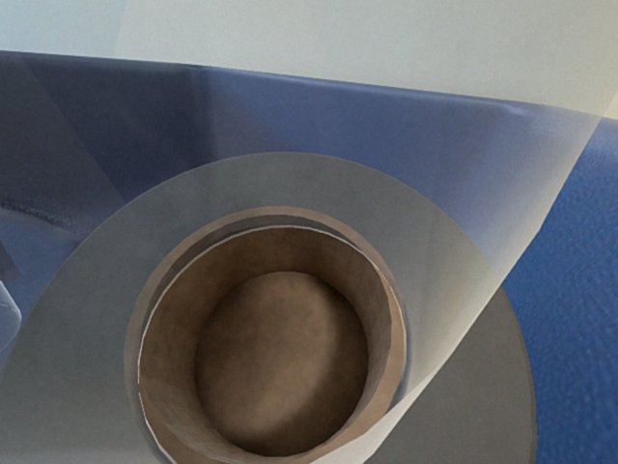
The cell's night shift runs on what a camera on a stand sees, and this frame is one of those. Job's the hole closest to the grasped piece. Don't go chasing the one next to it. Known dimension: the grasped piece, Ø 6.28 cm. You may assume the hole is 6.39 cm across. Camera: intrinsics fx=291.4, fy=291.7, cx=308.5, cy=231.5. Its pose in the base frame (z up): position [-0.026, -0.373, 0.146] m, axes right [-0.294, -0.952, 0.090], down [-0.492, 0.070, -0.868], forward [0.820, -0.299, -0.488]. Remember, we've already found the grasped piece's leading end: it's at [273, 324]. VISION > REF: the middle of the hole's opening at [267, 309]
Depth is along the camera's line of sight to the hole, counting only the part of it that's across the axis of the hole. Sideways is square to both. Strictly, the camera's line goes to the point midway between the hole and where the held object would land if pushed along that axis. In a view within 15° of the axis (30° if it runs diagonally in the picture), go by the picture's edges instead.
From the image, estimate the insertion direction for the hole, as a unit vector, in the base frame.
[0.37, -0.22, -0.90]
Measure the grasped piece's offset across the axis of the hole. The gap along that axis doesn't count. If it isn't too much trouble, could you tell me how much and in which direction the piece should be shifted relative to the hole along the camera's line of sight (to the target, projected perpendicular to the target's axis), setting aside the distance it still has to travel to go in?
6.1 mm away from the camera
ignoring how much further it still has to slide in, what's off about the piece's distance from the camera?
it's too close
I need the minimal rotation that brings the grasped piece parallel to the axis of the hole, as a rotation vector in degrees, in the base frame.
[0, -5, 1]
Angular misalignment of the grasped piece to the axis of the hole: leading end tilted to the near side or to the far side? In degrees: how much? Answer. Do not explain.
near side, 5°
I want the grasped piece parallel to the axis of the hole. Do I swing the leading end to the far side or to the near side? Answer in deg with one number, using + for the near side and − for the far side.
-5
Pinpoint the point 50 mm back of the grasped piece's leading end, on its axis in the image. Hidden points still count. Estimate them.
[203, 134]
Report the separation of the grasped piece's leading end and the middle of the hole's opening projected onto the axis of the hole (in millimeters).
5.0 mm
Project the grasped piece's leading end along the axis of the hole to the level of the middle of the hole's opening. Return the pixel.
[275, 331]
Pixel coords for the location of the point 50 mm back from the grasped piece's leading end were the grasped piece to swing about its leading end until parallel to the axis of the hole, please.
[211, 158]
